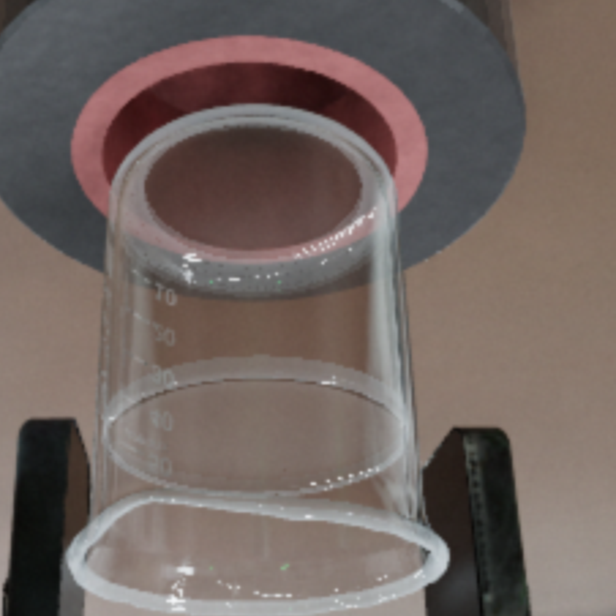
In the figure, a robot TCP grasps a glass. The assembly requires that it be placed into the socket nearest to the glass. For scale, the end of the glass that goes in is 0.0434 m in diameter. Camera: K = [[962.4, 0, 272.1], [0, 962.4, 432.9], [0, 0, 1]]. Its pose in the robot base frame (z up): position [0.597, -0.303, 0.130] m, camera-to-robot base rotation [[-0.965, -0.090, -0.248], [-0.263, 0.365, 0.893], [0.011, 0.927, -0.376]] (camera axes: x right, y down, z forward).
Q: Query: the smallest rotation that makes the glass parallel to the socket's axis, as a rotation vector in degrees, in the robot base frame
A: [-1, 0, 0]
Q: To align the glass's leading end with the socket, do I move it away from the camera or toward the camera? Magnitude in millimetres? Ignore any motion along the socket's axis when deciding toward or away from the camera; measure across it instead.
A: toward, 2 mm
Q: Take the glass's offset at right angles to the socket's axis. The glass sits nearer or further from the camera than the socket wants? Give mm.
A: Further, 2 mm.
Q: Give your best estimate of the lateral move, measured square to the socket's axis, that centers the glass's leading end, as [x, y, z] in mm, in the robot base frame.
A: [1.0, -1.8, 0.0]
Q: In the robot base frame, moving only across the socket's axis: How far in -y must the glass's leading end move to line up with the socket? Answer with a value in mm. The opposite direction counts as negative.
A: +2
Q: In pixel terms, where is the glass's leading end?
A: (253, 189)
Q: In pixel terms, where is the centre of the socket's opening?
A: (250, 169)
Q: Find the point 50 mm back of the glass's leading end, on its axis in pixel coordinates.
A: (256, 498)
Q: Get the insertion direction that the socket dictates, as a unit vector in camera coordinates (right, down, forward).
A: [-0.01, -0.93, 0.38]
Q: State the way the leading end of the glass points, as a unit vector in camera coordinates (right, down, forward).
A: [-0.02, -0.92, 0.40]
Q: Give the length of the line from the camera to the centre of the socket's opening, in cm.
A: 15.2 cm
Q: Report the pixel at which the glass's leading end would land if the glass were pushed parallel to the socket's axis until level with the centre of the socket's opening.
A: (253, 177)
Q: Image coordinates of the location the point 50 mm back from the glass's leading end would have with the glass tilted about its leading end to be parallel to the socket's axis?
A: (255, 501)
